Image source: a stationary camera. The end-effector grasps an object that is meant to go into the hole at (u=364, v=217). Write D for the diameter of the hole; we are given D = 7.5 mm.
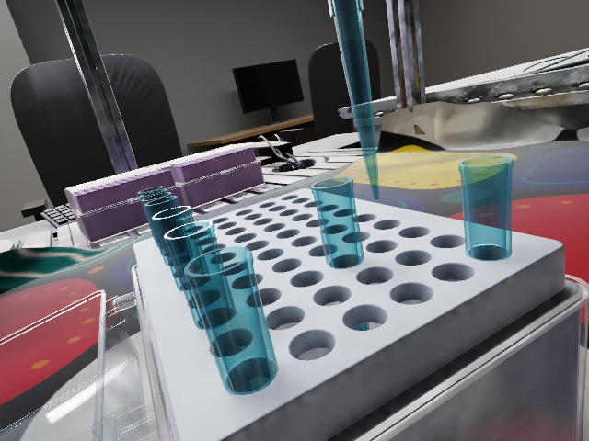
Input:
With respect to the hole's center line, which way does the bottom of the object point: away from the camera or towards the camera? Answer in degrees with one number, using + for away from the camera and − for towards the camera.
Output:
0
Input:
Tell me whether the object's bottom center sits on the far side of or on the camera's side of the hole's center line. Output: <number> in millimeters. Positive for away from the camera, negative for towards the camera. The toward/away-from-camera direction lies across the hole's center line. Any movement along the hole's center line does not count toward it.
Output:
2.8
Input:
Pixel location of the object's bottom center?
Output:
(377, 200)
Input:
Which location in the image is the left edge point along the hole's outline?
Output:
(351, 219)
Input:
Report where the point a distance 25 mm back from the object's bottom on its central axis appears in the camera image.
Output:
(363, 117)
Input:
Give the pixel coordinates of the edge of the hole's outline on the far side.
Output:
(363, 214)
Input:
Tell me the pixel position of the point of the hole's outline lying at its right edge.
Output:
(376, 215)
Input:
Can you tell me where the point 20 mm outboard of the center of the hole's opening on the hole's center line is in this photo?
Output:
(353, 153)
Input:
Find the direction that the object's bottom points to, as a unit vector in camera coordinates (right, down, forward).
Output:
[0.22, 0.93, 0.29]
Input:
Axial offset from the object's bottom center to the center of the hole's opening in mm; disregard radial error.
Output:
4.1 mm
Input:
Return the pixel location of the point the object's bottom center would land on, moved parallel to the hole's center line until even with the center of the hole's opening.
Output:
(379, 212)
